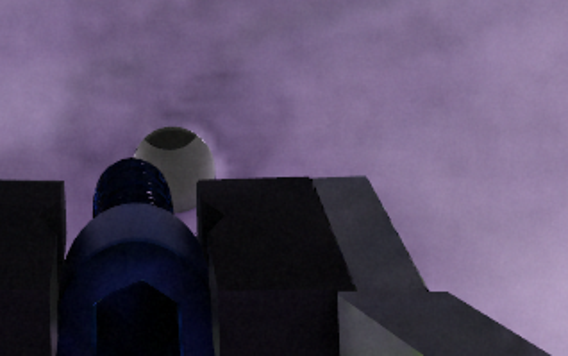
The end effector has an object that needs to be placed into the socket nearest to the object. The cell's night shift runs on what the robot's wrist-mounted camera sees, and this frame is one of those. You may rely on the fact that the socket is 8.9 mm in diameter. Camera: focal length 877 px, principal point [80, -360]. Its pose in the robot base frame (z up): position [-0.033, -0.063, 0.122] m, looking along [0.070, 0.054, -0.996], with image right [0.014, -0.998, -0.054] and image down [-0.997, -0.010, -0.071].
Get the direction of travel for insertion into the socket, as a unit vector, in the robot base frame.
[0.00, 0.00, -1.00]

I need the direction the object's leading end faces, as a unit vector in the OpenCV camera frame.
[0.05, 0.23, 0.97]

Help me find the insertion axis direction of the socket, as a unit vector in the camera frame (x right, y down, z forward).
[0.05, 0.07, 1.00]

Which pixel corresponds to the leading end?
[132, 199]

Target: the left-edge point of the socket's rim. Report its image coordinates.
[132, 171]

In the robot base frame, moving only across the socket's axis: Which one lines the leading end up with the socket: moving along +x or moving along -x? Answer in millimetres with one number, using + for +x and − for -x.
0.5

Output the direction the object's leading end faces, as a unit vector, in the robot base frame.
[-0.16, 0.00, -0.99]

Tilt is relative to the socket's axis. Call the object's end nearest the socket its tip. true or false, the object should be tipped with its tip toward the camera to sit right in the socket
true

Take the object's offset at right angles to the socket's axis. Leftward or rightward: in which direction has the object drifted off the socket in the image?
Leftward

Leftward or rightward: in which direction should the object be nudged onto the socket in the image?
Rightward

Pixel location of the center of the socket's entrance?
[173, 170]

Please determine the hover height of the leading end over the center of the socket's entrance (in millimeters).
5.1

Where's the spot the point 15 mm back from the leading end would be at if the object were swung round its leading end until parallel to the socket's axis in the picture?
[133, 294]

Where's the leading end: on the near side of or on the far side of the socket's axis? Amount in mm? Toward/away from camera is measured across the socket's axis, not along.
0.2 mm to the far side

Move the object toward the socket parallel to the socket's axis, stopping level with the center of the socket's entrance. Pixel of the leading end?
[132, 173]

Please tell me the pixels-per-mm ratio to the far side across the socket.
9.4
